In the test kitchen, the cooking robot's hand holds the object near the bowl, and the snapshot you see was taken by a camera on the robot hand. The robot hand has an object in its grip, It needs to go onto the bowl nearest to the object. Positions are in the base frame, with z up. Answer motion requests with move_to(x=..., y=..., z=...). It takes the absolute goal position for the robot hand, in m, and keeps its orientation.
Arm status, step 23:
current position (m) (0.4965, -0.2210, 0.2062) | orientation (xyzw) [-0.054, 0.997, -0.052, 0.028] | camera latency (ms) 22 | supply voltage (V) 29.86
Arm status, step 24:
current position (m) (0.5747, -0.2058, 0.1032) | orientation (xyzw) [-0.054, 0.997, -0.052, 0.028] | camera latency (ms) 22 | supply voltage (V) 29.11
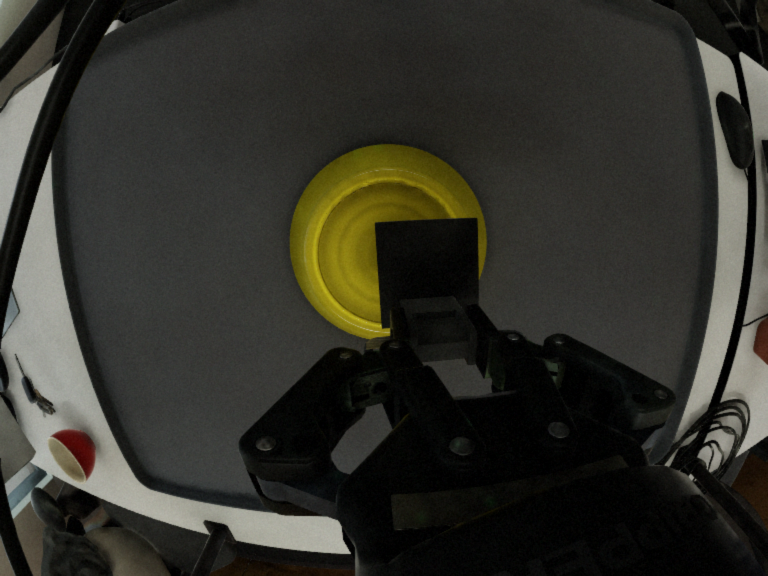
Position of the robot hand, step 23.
(0.4965, -0.2210, 0.2062)

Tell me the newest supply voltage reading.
29.11 V

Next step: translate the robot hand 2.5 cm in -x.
move_to(x=0.5497, y=-0.2058, z=0.1032)
